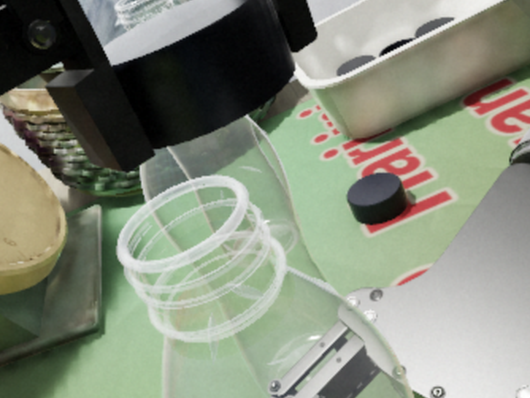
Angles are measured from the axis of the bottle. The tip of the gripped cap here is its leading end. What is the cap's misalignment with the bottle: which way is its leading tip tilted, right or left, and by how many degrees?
Left, 2.4 degrees
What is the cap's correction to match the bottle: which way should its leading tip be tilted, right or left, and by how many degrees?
Right, 2.4 degrees
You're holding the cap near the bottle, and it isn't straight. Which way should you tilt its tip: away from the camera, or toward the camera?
away
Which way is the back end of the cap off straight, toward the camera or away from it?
Away from the camera, by 3.9°.
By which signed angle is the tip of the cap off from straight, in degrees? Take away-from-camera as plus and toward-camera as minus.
-3.9°
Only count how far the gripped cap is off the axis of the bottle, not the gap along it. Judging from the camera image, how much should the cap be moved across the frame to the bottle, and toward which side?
17.7 mm toward the left
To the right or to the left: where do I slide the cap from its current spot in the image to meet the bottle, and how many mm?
To the left, 17.7 mm
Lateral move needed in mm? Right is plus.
-17.7 mm
